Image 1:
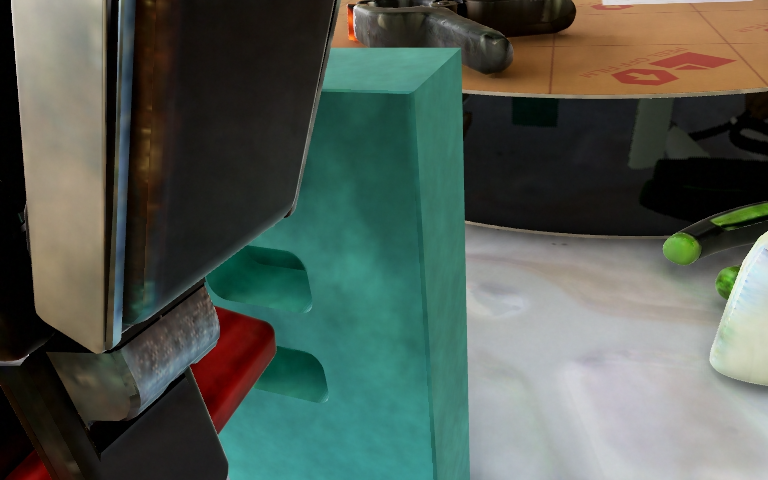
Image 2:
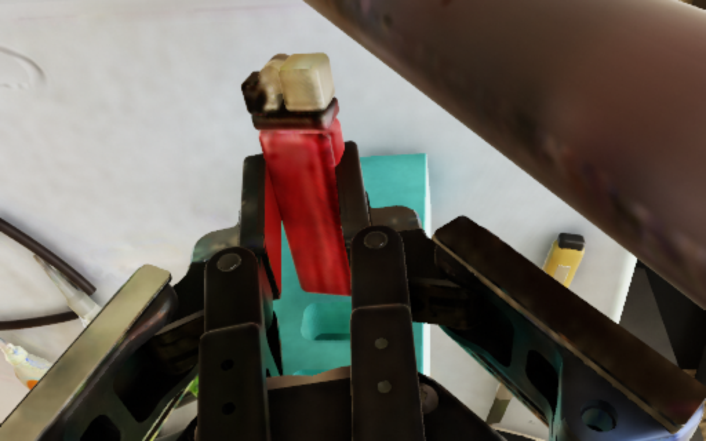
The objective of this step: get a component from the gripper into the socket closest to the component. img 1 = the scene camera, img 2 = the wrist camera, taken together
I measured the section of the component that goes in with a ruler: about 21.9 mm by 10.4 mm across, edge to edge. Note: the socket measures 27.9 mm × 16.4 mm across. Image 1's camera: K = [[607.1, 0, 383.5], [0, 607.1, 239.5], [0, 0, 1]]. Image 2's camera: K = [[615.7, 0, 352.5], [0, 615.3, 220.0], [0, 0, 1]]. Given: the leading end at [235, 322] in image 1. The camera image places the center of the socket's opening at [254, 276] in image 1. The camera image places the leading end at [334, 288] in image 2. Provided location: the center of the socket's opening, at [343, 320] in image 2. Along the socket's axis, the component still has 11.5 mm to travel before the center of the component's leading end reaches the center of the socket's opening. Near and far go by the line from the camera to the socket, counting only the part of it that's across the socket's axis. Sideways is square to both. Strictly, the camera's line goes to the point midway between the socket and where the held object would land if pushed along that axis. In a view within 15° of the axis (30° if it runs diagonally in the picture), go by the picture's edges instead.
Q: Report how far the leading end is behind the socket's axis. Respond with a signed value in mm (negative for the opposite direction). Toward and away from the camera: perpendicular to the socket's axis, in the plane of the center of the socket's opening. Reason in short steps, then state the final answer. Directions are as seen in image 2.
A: Image 2: leading end at [334, 288], socket at [343, 320]
Image 1: leading end at [235, 322], socket at [254, 276]
Let g be the gap along the axis, d the offset away from image 2's camera, and s the offset to the right in image 2
s ≈ -0.3 mm
In image 2 it looks 10.8 mm out along the axis: 0.67 g + 0.74 d = 10.8
In image 1 it looks 3.8 mm across the axis (right is positive): 0.88 d - 0.47 s = 3.8
Solving: g = 11.5 mm, d = 4.2 mm
Final answer: 4.2
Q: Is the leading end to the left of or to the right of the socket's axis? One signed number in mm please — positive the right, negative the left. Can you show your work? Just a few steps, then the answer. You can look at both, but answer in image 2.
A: Leading end at [334, 288], socket at [343, 320]
Gap along the axis ≈ 11.5 mm
Pushed straight in, it lands at [340, 311]
Its miss has a component of 1.0 px to the left
Scale that way ≈ 3.02 px/mm
Offset = 1.0 / 3.02 = 0.3 mm
Final answer: -0.3
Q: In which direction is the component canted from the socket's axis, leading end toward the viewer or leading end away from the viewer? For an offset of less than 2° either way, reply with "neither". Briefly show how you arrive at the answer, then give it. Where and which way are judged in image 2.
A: If it were straight, the component would be seen about 45° from end-on
It's seen about 49° from end-on
Its back end leans 49 - 45 = 4° away from the viewer, so its leading end points toward the viewer
Final answer: toward
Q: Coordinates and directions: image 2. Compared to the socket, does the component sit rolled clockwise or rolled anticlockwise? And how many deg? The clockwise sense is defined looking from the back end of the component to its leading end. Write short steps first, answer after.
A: Across its leading end, its midline runs from [305, 285] to [365, 290]
Matched to the socket, that would run from [303, 289] to [366, 286]
So it's rolled about 10° clockwise
Final answer: 10° clockwise
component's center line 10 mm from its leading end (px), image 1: [209, 354]
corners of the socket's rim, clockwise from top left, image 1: [195, 237], [303, 252], [314, 315], [211, 297]
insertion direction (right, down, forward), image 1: [0.36, -0.49, 0.79]
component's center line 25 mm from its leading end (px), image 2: [319, 226]
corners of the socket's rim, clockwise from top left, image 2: [306, 303], [386, 301], [383, 339], [298, 340]
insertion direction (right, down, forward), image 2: [0.14, 0.76, 0.63]
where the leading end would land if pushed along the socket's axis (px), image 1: [263, 291]
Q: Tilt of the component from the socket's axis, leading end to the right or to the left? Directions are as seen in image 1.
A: left
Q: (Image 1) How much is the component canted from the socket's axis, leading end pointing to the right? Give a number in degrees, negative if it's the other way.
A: -4
